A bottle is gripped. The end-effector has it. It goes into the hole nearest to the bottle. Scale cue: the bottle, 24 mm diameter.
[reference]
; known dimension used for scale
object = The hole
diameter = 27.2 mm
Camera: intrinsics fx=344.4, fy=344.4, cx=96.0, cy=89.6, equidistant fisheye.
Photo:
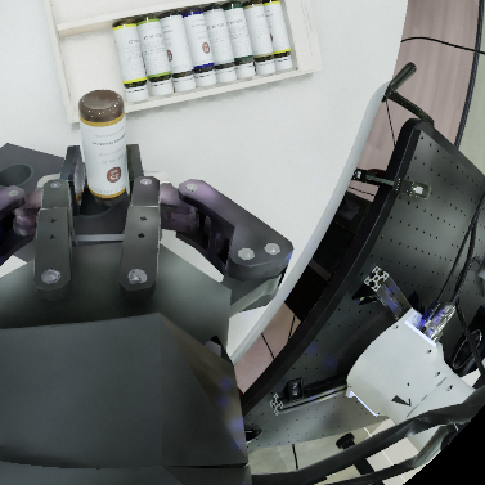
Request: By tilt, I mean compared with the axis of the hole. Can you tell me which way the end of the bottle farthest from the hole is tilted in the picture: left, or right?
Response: Right
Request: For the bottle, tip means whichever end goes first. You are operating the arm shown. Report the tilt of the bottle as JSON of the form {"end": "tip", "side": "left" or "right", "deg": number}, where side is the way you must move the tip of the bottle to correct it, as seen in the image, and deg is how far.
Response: {"end": "tip", "side": "right", "deg": 4}
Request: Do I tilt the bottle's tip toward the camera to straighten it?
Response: Yes.
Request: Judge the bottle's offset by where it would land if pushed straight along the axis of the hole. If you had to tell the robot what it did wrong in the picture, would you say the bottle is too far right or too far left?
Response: I'd say it's too far right.
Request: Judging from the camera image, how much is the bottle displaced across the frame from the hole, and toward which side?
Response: 11 mm toward the right
